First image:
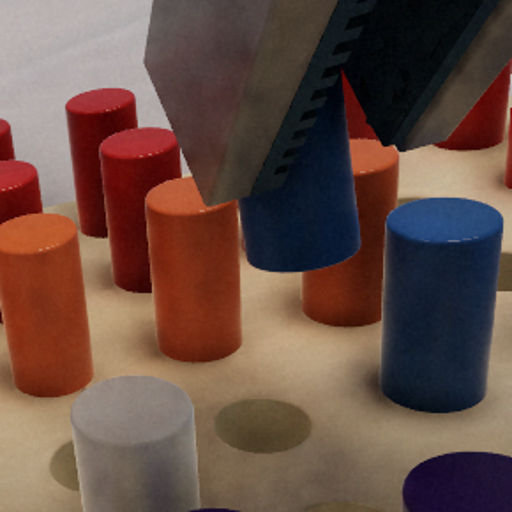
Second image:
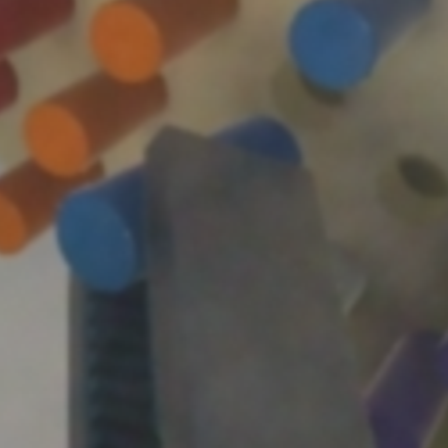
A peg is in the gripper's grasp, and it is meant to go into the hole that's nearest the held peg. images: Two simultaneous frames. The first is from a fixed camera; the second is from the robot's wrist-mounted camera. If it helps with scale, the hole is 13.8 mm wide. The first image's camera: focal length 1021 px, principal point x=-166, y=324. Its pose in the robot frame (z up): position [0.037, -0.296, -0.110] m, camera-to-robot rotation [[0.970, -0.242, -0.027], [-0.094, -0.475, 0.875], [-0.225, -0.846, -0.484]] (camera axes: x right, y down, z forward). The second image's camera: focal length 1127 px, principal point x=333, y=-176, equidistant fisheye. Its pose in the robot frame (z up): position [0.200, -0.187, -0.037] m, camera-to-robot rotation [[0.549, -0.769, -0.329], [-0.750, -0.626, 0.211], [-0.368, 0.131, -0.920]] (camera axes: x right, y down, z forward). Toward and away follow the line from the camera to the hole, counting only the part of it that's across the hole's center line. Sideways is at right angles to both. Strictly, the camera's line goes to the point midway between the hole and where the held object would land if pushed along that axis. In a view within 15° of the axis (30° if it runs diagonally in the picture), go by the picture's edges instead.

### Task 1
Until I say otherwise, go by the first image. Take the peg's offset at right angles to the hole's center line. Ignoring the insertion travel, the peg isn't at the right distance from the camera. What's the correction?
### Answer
Move it farther from the camera.

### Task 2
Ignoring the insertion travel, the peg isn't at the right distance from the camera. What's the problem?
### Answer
It's too close to the camera.

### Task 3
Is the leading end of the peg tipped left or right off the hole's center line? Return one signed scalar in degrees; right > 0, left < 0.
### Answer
6

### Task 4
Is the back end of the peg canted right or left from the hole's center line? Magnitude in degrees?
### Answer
6 degrees left

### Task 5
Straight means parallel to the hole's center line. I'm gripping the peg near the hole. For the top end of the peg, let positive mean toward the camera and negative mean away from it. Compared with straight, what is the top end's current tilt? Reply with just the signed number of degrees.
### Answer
-8

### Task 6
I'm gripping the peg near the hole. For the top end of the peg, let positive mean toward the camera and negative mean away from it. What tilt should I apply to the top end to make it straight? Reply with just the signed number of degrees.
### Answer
8

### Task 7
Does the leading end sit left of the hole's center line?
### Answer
No
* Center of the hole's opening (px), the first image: x=262, y=423
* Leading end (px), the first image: x=302, y=254
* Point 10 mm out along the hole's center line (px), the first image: x=260, y=370
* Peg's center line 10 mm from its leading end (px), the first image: x=293, y=184
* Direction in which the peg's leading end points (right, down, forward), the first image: [0.28, 0.91, 0.32]
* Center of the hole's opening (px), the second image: x=307, y=94
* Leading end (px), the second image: x=266, y=157
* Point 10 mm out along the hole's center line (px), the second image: x=285, y=113
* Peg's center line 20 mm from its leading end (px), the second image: x=187, y=196
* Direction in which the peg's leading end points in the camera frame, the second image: [0.51, -0.05, 0.86]
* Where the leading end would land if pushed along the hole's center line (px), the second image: x=337, y=91
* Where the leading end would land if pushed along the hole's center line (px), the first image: x=303, y=430

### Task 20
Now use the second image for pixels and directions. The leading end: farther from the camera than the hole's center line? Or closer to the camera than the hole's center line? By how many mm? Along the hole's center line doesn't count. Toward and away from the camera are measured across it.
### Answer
5.0 mm closer
